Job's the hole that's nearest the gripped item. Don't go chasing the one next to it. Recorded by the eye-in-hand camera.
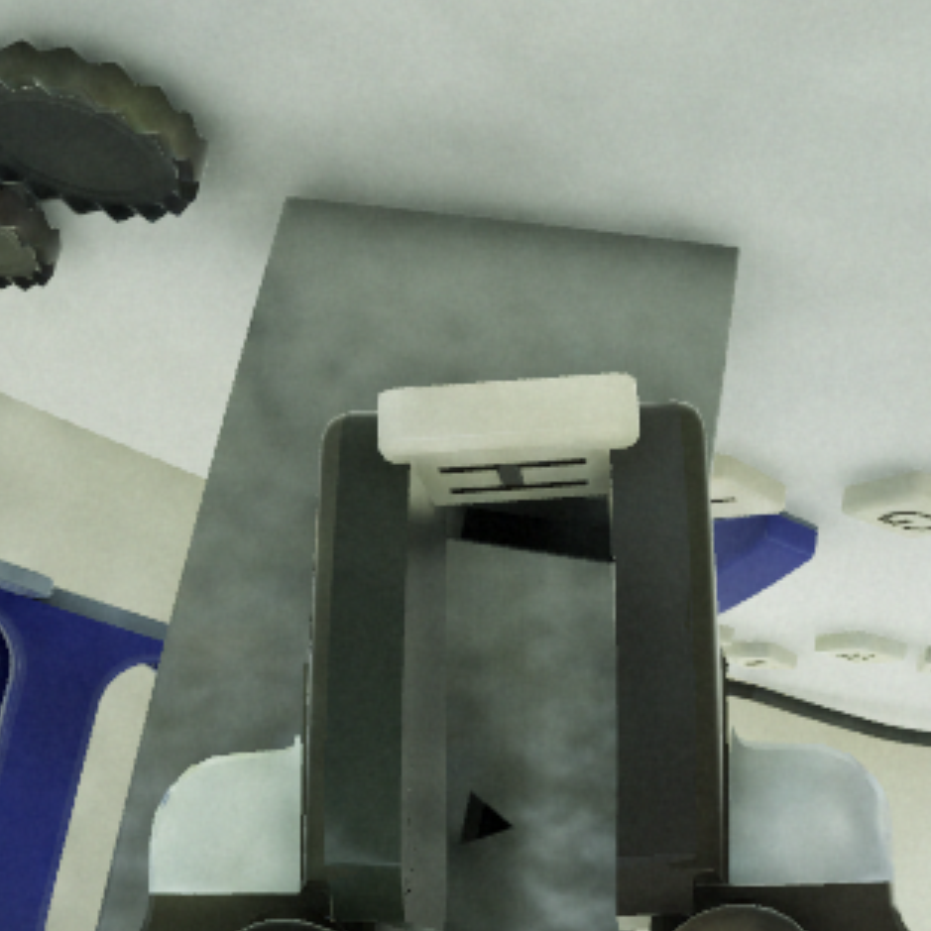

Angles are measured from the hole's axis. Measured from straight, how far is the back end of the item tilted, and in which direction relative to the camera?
4.1°, toward the camera
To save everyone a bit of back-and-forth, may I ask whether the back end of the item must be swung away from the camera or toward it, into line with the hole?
Away
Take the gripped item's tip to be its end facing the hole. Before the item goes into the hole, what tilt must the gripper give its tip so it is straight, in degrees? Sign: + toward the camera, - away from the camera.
+4.1°
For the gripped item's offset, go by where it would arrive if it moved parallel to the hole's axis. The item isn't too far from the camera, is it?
No, it isn't.
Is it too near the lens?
Yes
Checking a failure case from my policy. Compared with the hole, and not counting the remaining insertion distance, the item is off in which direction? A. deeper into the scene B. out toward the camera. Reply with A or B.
B
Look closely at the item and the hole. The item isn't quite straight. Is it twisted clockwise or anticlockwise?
anticlockwise
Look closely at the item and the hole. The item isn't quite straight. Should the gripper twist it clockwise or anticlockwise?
clockwise
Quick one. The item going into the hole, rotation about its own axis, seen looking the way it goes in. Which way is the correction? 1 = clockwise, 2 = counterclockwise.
1
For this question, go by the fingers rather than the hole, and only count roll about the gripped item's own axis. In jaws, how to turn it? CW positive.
+1.9°
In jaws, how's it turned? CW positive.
-1.9°
